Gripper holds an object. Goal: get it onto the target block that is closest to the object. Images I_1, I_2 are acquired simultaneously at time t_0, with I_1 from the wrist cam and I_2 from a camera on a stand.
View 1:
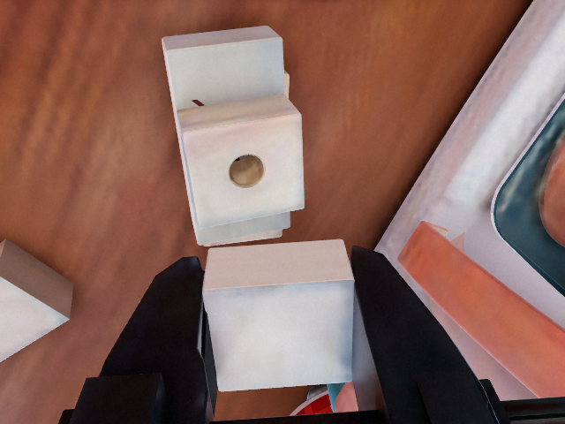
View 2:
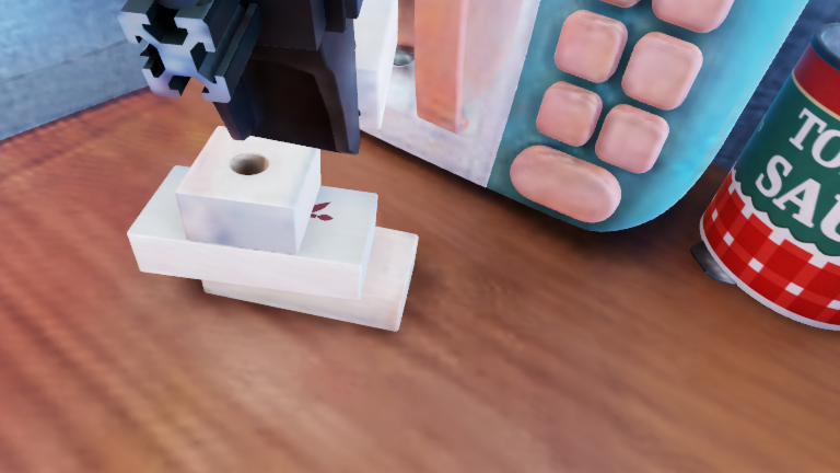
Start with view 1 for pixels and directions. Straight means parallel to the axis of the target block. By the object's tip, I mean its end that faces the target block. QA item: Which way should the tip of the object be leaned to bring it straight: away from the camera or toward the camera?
The tip should be leaned 7° toward the camera.
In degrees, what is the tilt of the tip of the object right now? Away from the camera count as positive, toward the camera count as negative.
+7°
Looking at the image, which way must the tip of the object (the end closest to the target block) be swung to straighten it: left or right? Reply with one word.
left
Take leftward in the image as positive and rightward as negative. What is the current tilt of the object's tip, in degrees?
-11°
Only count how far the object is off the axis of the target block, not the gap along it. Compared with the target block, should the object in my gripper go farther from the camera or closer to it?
It should go closer to the camera.
